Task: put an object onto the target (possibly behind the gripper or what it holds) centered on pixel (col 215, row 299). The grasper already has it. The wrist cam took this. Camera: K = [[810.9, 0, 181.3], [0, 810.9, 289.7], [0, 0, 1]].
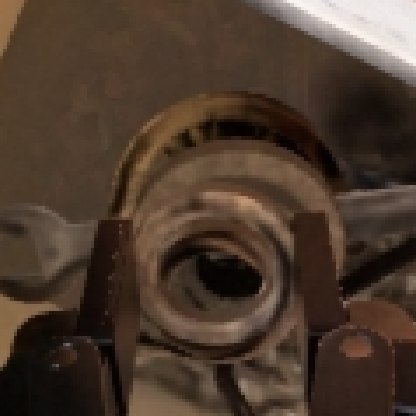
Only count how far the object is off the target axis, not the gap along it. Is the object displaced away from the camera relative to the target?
No
